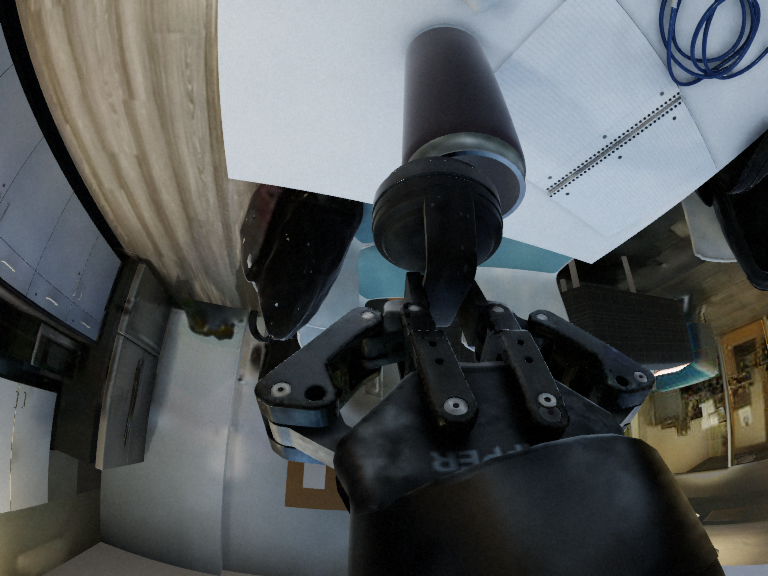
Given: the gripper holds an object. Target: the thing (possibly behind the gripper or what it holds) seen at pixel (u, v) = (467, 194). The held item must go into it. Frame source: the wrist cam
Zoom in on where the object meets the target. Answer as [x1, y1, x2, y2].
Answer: [310, 90, 580, 360]
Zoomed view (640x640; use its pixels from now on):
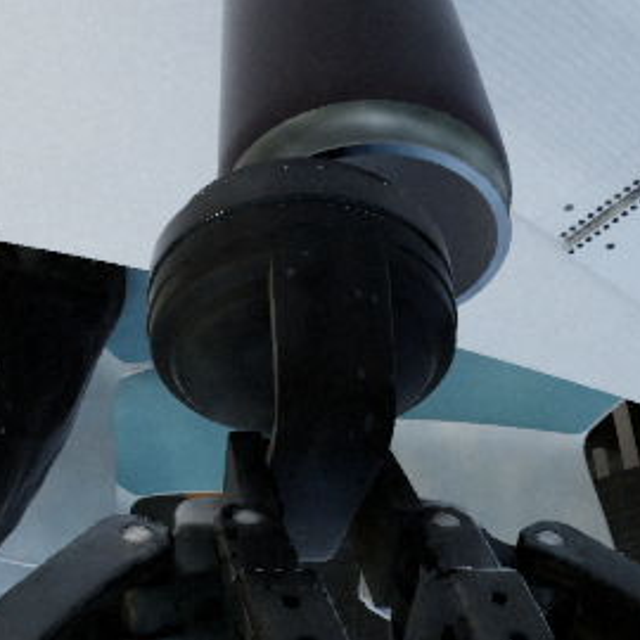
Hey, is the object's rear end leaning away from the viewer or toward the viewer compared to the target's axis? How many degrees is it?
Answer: 4° toward
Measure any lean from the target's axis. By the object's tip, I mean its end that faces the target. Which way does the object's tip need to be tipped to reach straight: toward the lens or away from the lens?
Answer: Toward the lens, by 4°.
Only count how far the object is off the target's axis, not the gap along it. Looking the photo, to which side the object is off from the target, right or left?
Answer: Left
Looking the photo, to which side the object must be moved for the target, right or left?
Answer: Right
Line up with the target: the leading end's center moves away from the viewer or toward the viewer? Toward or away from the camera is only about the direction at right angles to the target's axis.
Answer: away
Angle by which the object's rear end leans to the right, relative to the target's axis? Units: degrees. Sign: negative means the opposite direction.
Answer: 1
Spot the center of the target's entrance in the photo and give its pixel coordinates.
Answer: (372, 248)
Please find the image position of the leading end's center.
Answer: (299, 260)
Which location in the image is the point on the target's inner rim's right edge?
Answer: (498, 243)
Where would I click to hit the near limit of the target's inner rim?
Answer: (368, 152)
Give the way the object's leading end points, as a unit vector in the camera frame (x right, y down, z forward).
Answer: [0.06, -0.87, 0.48]
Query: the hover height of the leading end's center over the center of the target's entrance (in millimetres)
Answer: 7.1
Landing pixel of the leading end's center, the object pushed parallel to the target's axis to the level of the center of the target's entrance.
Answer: (298, 240)
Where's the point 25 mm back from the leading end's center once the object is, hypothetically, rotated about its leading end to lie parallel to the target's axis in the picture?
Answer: (302, 337)
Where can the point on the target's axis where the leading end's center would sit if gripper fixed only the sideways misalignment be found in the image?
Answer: (374, 268)
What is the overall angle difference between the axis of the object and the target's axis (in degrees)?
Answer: 4
